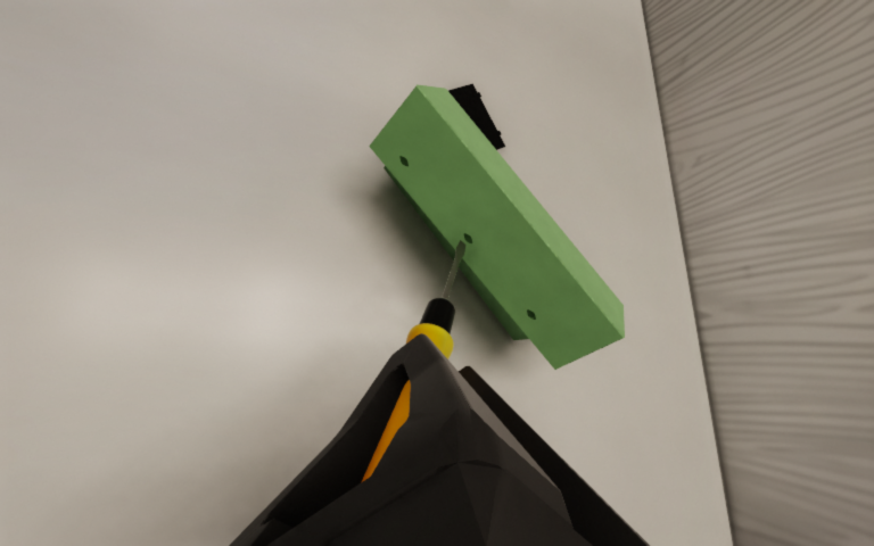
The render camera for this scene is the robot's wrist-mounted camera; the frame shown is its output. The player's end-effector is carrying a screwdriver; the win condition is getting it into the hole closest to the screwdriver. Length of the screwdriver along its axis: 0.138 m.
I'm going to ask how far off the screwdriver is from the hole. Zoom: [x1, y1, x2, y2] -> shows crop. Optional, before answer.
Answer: [390, 190, 510, 310]
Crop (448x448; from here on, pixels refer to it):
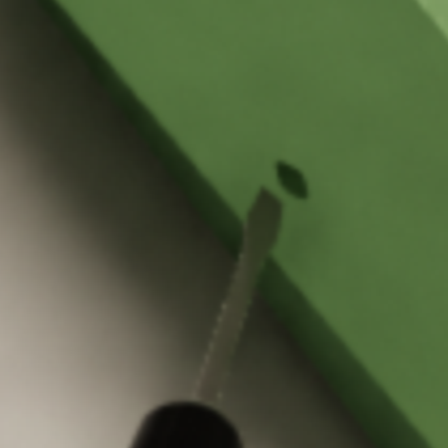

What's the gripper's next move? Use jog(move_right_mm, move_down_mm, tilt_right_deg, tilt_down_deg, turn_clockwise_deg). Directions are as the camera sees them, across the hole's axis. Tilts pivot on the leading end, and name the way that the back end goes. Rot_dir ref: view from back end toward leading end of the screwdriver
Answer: jog(0.4, -0.2, -9, -15, 0)

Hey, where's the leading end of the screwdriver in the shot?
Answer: [273, 195]

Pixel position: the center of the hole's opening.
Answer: [292, 180]

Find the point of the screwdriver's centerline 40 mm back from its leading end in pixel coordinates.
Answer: [209, 387]

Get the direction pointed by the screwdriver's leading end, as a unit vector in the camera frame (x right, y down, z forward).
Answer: [0.23, -0.61, 0.76]

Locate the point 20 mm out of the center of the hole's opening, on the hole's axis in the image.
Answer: [239, 226]

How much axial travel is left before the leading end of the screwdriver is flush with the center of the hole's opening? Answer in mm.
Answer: 6.6 mm
